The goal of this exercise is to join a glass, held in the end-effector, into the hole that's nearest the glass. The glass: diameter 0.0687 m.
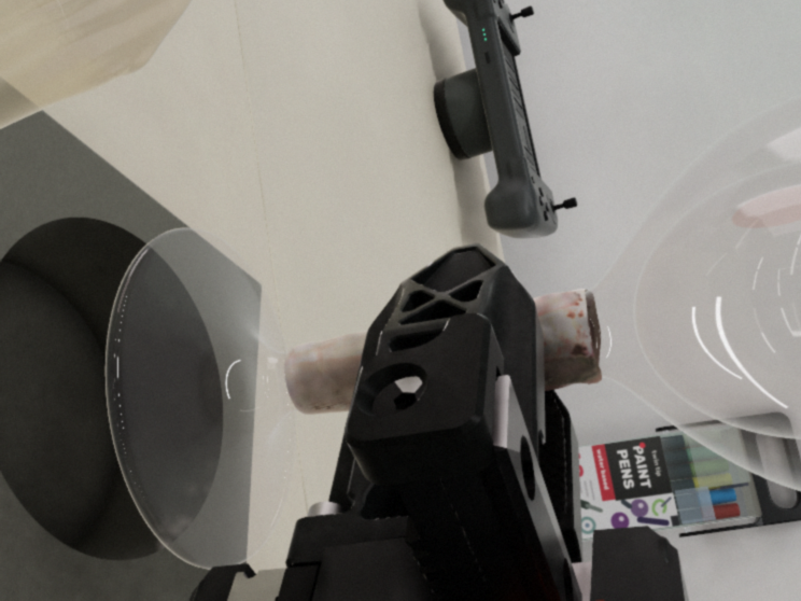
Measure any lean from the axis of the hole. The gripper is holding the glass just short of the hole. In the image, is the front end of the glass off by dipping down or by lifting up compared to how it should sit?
up
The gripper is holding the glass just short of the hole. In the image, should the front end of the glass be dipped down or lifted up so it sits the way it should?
down
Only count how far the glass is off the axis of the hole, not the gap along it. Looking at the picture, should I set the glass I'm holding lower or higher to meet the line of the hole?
higher
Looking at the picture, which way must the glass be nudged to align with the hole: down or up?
Up
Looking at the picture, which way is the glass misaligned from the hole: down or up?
Down
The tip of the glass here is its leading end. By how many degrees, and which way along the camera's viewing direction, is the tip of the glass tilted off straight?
3.9° toward the camera
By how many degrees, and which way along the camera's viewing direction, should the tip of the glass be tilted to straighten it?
3.9° away from the camera
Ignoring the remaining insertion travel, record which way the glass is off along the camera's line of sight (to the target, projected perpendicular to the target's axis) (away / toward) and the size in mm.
Away, 0.7 mm
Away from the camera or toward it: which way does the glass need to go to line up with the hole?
toward
